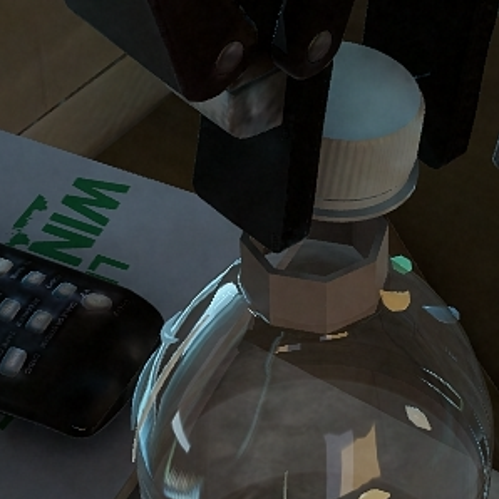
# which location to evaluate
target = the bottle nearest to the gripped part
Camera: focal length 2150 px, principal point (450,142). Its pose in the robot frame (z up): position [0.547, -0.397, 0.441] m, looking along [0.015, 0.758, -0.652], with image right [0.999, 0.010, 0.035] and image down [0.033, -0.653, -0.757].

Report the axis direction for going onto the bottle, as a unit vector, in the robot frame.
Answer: [0.00, 0.00, -1.00]
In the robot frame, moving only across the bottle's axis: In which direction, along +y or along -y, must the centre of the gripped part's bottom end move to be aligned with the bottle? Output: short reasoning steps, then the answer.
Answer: Move right ≈ -2.2 mm, along [1.00, 0.06, 0.00]
Move farther from the camera ≈ -11.1 mm, along [-0.06, 1.00, 0.00]
y: -2.2 × 0.06 + -11.1 × 1.0 = -11.2 mm
Answer: -y
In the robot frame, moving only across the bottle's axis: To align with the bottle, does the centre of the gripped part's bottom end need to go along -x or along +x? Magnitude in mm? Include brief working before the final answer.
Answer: Move right ≈ -2.2 mm, along [1.00, 0.06, 0.00]
Move farther from the camera ≈ -11.1 mm, along [-0.06, 1.00, 0.00]
x: -2.2 × 1.0 + -11.1 × -0.06 = -1.5 mm
Answer: -x, 1.5 mm
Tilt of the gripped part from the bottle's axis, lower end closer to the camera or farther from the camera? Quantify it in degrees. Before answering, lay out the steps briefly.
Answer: Lower end at (327,163)
10 mm back along its center line: (335,115)
If it were straight, that would be at (327,117)
The difference has a component of 1.6 px farther from the camera
At about 3.94 px/mm, that's 1.6 / 3.94 = 0.4 mm
Its top leans asin(0.4 / 10) = 2° that way, so its lower end points closer to the camera
Answer: Closer, 2°
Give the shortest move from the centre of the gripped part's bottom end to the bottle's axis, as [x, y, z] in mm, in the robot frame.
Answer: [-1.5, -11.2, 0.0]
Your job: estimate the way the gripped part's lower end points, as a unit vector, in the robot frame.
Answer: [-0.13, -0.05, -0.99]
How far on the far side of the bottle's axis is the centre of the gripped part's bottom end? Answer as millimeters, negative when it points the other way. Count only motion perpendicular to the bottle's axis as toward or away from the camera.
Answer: 11.1
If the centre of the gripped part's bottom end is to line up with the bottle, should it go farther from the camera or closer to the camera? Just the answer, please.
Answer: Closer
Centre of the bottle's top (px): (314,230)
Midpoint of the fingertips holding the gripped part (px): (329,175)
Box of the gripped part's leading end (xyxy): [236, 106, 417, 223]
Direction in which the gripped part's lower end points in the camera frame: [-0.16, 0.78, 0.61]
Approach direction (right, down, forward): [-0.04, 0.76, 0.65]
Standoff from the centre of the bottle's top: 5.1 mm
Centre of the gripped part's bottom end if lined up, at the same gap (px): (314,208)
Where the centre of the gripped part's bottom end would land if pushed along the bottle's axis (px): (327,185)
